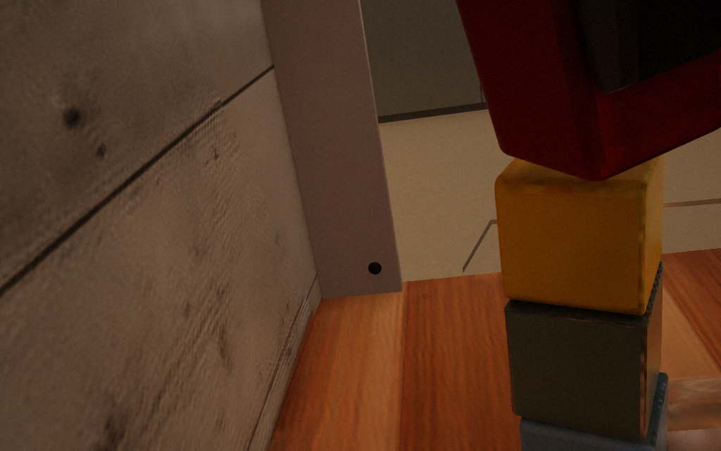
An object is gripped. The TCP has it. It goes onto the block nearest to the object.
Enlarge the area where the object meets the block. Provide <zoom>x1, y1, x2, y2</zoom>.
<zoom>351, 0, 721, 370</zoom>
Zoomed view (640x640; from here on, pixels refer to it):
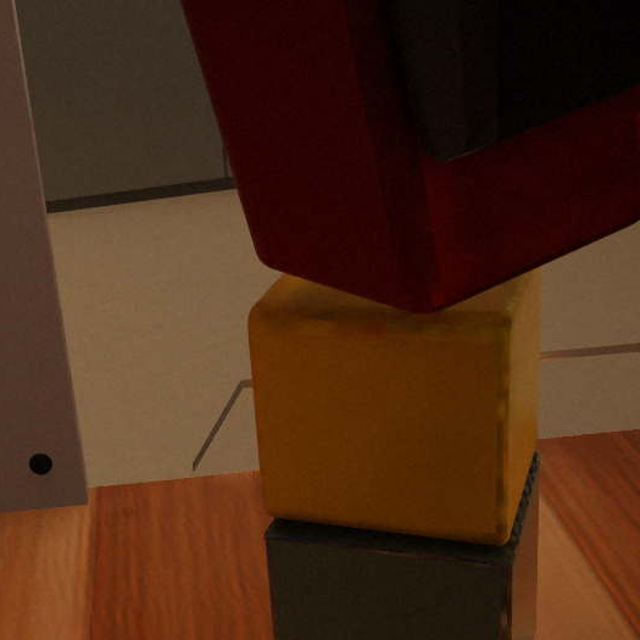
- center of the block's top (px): (397, 272)
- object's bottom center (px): (441, 183)
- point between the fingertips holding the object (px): (426, 23)
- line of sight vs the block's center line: 71°
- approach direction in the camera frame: [0.16, 0.91, 0.39]
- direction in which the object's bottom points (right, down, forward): [0.36, 0.69, 0.63]
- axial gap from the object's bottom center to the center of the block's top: 0.014 m
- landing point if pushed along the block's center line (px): (442, 305)

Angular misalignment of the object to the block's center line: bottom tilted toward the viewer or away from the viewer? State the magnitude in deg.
21° away

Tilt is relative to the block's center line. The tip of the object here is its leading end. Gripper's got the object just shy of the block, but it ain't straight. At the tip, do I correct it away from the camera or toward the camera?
Toward

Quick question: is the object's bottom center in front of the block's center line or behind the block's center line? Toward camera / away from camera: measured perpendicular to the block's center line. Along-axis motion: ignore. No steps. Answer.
in front

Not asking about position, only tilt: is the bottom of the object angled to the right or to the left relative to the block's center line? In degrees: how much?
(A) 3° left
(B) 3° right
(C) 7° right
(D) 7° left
C
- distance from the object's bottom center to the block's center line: 0.013 m
